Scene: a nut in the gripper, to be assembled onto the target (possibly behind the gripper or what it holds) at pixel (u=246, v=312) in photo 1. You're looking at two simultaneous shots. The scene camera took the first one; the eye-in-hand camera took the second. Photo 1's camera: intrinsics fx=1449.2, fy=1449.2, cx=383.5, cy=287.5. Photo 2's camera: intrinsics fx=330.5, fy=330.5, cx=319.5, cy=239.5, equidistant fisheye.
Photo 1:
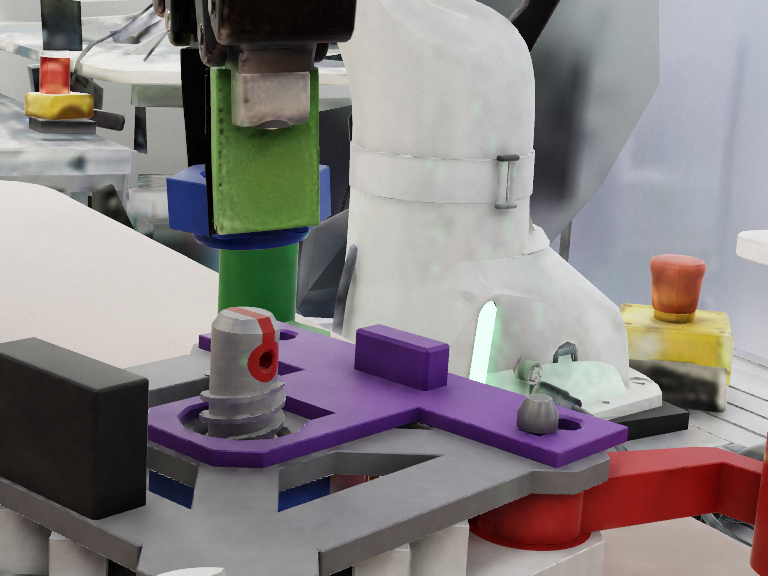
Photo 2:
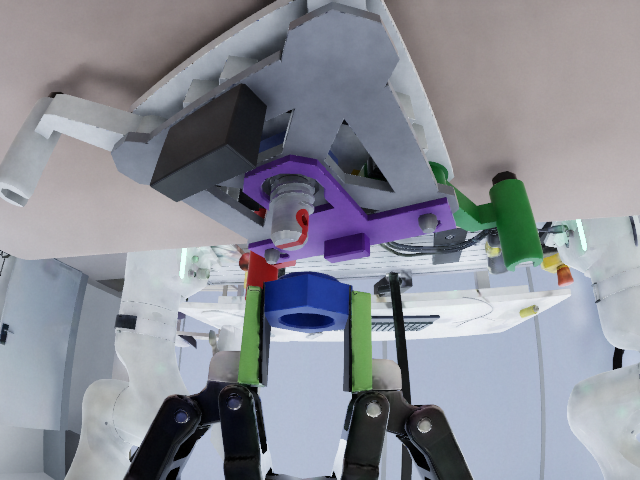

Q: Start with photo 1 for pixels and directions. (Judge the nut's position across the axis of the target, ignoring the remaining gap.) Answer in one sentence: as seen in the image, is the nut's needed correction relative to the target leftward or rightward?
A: Its needed correction is leftward.
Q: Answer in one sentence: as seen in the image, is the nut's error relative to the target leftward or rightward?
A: Its error is rightward.
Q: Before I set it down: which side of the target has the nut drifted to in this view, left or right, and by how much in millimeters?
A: Right, 0.7 millimeters
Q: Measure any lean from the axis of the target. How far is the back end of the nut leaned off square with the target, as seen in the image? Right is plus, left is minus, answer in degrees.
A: -5°
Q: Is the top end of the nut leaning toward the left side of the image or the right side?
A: Left side
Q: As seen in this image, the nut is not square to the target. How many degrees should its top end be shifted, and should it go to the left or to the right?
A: 5 degrees, to the right
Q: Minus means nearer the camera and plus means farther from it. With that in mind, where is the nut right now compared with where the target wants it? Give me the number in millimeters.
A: +9.2 mm
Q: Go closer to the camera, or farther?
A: Closer.
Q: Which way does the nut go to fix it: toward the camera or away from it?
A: Toward the camera, 9.2 mm.
